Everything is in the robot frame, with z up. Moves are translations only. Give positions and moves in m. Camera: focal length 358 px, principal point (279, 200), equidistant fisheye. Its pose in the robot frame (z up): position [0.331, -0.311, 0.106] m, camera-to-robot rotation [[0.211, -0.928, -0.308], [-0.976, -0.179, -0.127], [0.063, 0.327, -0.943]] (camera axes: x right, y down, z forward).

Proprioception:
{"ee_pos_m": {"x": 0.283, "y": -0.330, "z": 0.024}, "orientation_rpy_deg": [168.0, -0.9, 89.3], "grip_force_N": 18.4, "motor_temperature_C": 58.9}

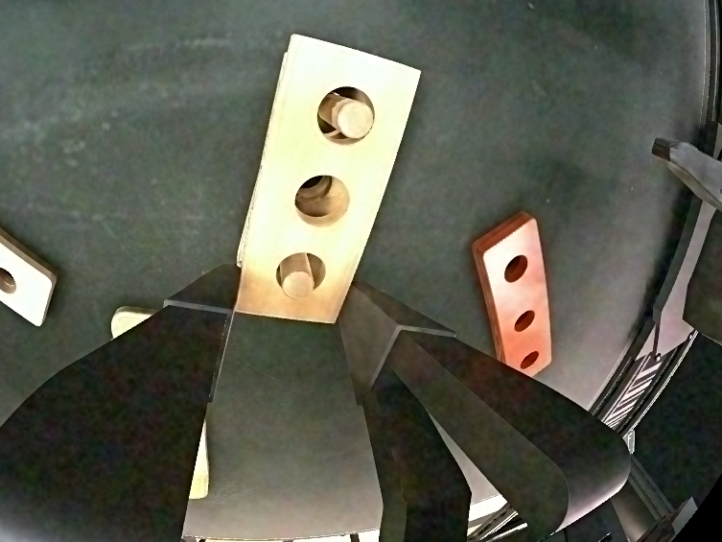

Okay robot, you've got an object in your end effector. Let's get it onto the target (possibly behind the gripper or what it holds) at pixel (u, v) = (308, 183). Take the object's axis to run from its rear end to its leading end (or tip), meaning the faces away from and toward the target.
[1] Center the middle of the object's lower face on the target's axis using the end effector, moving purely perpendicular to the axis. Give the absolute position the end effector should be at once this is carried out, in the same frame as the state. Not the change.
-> {"x": 0.281, "y": -0.331, "z": 0.024}
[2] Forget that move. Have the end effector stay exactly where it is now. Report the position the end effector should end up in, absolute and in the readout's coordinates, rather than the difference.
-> {"x": 0.283, "y": -0.330, "z": 0.024}
